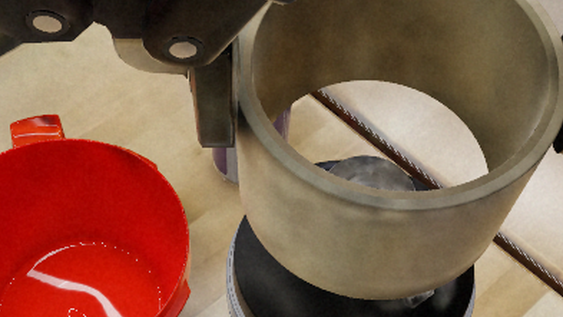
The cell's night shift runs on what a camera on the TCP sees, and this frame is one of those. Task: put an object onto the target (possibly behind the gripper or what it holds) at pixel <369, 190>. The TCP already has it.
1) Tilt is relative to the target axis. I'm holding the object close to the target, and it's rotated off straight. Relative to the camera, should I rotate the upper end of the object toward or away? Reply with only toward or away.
away
